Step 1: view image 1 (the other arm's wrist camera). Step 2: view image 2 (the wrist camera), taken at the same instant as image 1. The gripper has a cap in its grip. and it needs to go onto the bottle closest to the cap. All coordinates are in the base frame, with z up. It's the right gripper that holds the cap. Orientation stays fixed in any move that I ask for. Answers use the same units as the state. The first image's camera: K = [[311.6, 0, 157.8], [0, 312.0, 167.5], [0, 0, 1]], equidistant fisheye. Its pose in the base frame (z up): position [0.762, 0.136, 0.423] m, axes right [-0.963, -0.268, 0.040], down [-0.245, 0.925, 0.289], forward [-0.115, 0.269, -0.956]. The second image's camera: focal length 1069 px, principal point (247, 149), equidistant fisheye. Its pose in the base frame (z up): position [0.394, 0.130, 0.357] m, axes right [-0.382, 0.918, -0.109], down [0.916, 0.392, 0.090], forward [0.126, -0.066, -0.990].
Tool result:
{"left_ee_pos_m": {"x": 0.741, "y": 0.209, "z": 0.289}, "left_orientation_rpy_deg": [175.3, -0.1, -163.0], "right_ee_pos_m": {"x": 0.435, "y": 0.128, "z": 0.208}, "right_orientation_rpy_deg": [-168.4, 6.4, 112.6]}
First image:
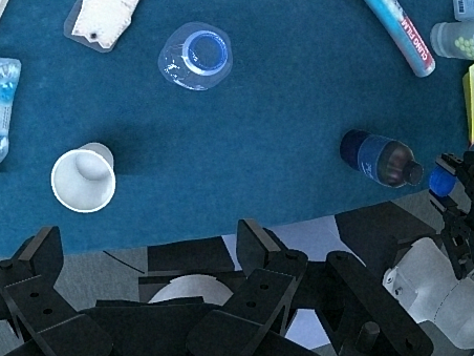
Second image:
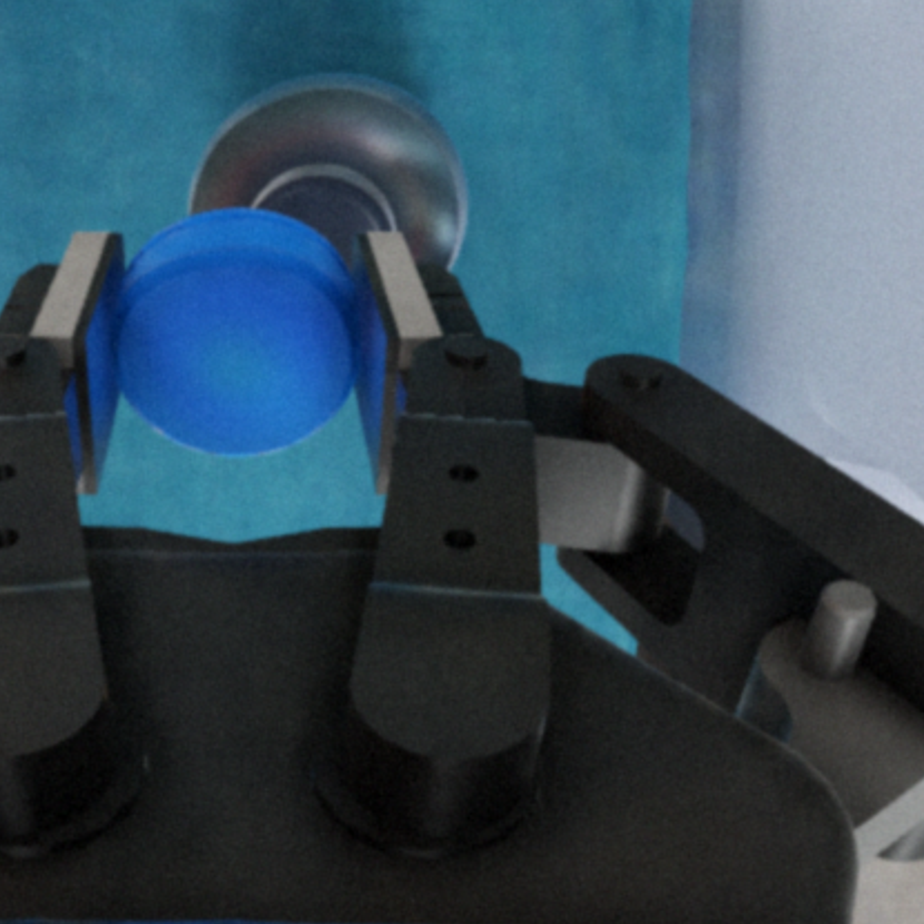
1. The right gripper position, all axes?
{"x": 0.435, "y": 0.128, "z": 0.208}

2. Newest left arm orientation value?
[175.3, -0.1, -163.0]

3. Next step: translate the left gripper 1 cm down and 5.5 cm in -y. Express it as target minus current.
{"x": 0.000, "y": -0.055, "z": -0.010}
